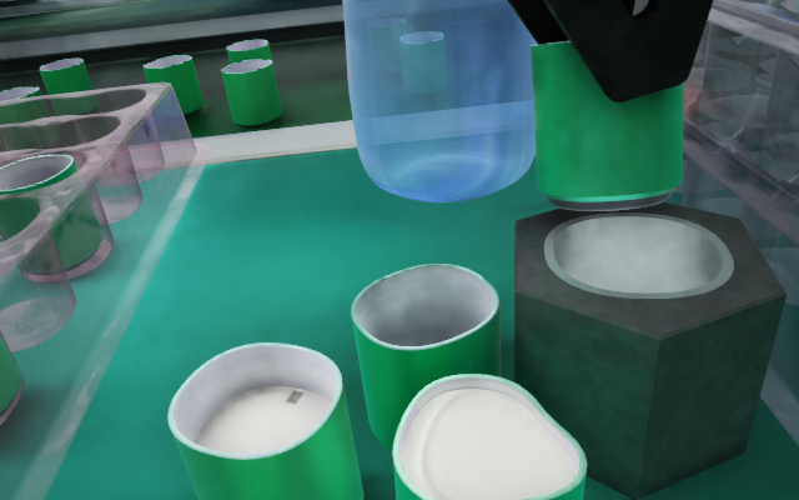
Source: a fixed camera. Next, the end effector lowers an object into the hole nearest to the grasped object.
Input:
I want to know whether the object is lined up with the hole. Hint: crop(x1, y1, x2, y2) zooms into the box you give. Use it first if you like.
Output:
crop(459, 10, 799, 350)
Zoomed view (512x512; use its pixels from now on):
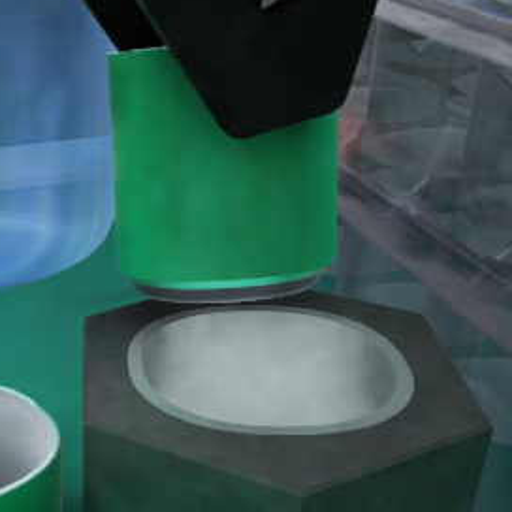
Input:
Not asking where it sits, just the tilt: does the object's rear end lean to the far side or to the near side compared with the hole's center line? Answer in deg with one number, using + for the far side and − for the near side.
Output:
13
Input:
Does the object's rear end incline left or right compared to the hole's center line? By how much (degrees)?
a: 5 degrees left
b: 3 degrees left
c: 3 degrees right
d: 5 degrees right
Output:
a
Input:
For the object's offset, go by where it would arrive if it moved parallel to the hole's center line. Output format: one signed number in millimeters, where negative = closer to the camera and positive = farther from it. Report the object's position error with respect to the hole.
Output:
16.1
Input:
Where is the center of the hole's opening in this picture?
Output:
(263, 363)
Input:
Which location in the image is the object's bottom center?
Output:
(222, 288)
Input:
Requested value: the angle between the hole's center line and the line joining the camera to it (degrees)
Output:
59 degrees
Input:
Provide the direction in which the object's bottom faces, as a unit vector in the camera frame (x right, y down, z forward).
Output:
[0.11, 0.95, 0.29]
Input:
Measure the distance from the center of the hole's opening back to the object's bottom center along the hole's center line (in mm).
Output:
2.9 mm
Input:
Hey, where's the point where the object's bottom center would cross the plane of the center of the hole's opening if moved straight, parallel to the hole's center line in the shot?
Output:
(221, 305)
